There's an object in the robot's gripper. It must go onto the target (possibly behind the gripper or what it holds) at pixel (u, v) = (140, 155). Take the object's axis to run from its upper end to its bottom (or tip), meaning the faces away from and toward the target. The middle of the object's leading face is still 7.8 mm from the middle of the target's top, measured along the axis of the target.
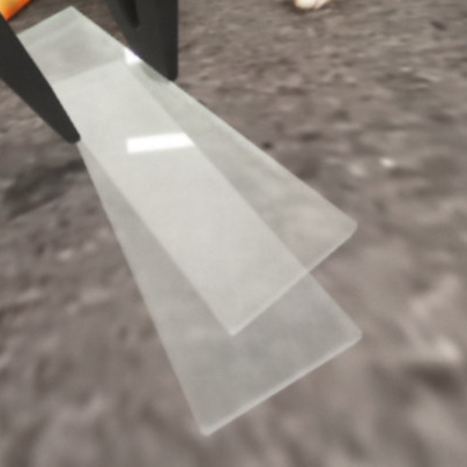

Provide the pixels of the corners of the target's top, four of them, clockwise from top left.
(49, 84), (120, 58), (369, 335), (201, 440)
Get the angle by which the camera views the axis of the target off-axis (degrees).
49
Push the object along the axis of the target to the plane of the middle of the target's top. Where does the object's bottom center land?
(129, 134)
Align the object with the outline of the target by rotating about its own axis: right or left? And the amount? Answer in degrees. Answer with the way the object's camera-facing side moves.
9 deg left
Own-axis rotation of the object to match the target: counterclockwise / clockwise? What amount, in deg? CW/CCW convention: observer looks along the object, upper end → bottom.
9 deg clockwise
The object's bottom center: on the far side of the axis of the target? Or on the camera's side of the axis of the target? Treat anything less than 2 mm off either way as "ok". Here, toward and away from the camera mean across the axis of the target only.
Far side
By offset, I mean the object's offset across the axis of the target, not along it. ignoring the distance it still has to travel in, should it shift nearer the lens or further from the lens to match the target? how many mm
nearer the lens, 10 mm
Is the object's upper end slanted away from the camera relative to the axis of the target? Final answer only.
No
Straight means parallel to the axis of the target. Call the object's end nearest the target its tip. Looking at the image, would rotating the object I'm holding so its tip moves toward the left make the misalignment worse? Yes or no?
No
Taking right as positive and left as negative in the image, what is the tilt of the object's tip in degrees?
4°
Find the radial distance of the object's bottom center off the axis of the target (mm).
10
